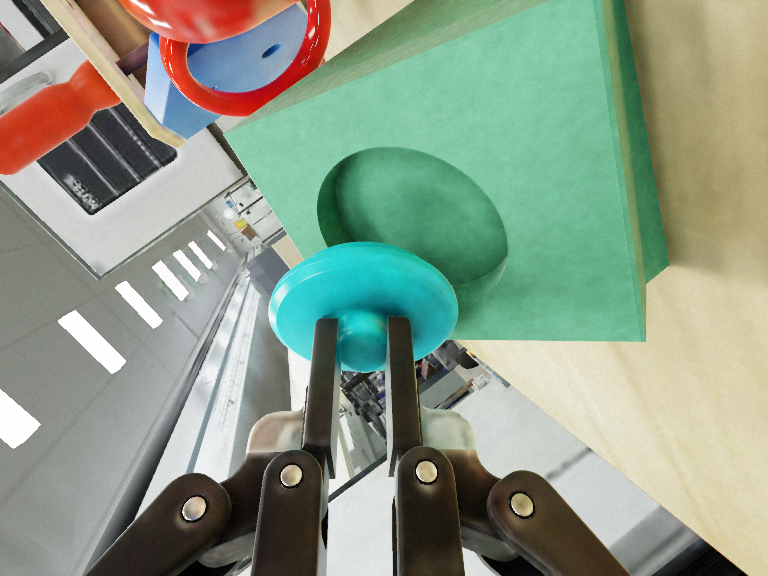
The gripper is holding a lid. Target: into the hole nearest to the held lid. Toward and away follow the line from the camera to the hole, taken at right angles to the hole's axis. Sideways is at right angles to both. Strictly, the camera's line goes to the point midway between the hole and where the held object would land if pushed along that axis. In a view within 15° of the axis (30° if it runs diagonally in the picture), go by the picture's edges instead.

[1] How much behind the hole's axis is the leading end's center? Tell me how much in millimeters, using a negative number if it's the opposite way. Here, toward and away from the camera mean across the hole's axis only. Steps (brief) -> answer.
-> Leading end at x=364, y=296, hole at x=405, y=240
Gap along the axis ≈ 10.1 mm
Pushed straight in, it lands at x=377, y=275
Its miss has a component of 44.9 px away from the viewer
Scale that way ≈ 2.18 px/mm
Offset = 44.9 / 2.18 = 20.6 mm
Final answer: 20.6
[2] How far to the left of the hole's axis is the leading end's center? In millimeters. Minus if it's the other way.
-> 1.8
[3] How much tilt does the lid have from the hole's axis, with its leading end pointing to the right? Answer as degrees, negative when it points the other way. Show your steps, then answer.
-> Leading end at x=364, y=296
20 mm back along its center line: x=363, y=348
If it were straight, that would be at x=336, y=342
The difference has a component of 26.3 px to the right
At about 3.46 px/mm, that's 26.3 / 3.46 = 7.6 mm
Its back end leans asin(7.6 / 20) = 22° that way, so its leading end points to the left
Final answer: -22
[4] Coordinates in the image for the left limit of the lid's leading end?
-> x=290, y=275
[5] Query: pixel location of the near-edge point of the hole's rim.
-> x=452, y=164
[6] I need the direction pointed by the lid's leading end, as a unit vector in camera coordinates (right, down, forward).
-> [-0.01, -0.74, 0.68]
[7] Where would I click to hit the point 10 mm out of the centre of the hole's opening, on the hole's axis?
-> x=393, y=261
